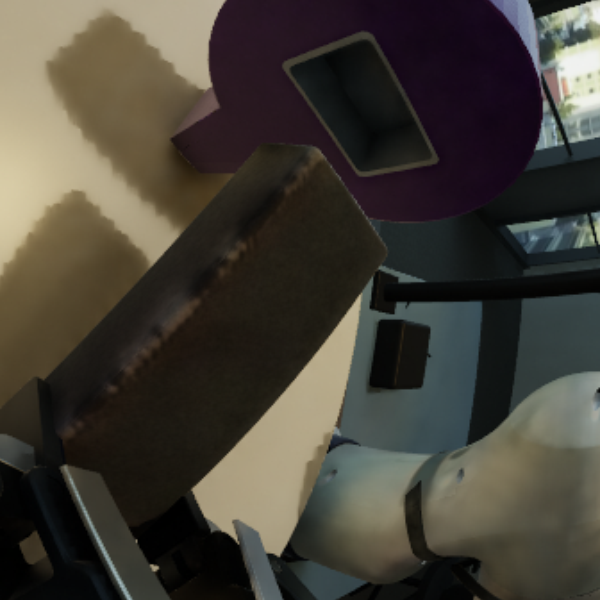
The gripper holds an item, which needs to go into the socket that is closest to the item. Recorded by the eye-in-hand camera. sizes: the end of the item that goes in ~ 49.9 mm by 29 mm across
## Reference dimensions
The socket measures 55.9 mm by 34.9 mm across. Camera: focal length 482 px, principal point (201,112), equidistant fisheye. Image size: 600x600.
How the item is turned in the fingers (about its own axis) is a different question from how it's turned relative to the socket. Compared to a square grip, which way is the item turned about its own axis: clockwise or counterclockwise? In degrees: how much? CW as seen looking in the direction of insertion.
counterclockwise, 2°
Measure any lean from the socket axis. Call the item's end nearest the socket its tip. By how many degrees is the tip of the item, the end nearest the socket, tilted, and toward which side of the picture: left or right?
14° to the right
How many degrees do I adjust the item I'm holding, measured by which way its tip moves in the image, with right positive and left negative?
-14°
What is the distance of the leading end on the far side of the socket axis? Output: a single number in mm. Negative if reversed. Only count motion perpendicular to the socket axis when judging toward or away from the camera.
3
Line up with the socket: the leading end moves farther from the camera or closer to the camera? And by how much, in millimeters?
closer, 3 mm
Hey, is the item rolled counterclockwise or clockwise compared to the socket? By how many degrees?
counterclockwise, 2°
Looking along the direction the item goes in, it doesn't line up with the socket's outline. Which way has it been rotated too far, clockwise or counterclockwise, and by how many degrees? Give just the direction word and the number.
counterclockwise 2
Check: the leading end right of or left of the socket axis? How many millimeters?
left, 1 mm
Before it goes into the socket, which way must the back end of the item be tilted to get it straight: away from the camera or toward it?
The back end must be tilted 14° toward the camera.
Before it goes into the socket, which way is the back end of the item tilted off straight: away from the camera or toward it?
The back end is tilted 14° away from the camera.
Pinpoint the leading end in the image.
(330,194)
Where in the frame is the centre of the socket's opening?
(364,113)
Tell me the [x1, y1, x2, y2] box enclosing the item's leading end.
[262, 138, 395, 249]
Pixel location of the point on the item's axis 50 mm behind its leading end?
(228,320)
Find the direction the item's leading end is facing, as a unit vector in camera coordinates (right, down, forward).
[0.66, -0.69, 0.31]
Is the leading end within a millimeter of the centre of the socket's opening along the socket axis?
no
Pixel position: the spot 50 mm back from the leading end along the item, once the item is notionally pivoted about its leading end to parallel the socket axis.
(265,334)
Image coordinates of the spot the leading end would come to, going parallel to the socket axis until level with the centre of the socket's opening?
(361,118)
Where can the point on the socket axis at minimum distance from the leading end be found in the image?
(334,190)
